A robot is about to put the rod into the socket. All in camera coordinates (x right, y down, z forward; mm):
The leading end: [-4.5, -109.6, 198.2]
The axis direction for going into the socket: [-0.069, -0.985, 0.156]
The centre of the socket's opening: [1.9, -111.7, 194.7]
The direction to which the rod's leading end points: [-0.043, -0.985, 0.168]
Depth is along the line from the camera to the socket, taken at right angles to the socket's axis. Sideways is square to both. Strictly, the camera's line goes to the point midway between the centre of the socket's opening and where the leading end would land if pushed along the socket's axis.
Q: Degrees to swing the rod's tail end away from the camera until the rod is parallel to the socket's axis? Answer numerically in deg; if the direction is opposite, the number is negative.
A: 1
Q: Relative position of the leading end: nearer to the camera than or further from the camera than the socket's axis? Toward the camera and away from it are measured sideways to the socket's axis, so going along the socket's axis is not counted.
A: Further
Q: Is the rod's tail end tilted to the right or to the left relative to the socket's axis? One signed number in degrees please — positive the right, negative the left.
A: -1
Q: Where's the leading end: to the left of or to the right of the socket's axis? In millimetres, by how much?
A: Left, 6.7 mm
